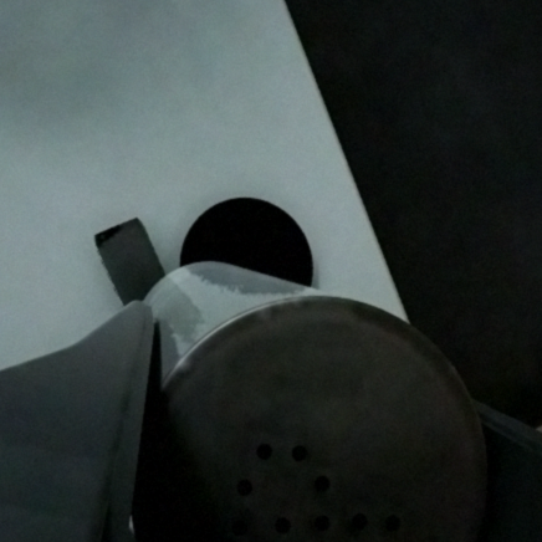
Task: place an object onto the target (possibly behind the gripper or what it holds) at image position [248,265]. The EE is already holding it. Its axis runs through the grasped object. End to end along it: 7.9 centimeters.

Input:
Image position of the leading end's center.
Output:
(209, 336)
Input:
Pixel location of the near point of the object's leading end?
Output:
(133, 346)
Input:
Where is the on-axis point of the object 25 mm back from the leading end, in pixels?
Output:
(226, 360)
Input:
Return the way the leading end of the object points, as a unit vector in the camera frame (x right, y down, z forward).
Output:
[-0.12, 0.03, 0.99]
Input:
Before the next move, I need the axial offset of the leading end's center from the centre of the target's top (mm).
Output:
9.4
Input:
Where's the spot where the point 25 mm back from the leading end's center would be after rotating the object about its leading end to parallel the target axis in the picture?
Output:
(242, 340)
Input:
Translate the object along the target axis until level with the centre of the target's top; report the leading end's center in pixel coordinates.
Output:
(199, 336)
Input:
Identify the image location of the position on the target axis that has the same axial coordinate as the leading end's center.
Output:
(261, 261)
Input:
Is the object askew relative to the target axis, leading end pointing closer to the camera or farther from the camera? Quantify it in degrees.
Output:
8° farther
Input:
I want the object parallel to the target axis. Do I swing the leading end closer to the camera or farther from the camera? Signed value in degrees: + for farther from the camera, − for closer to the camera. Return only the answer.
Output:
-8
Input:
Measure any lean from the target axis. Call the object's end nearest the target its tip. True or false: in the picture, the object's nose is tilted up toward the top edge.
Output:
True
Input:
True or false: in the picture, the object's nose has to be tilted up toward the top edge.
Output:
False
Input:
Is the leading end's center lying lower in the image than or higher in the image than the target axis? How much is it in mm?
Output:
14.5 mm lower
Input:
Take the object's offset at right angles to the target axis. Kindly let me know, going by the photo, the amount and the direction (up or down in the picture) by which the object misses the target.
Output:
Down, 14.5 mm
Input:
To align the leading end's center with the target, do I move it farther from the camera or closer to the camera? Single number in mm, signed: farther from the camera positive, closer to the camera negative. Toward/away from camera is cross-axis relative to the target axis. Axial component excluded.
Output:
13.9
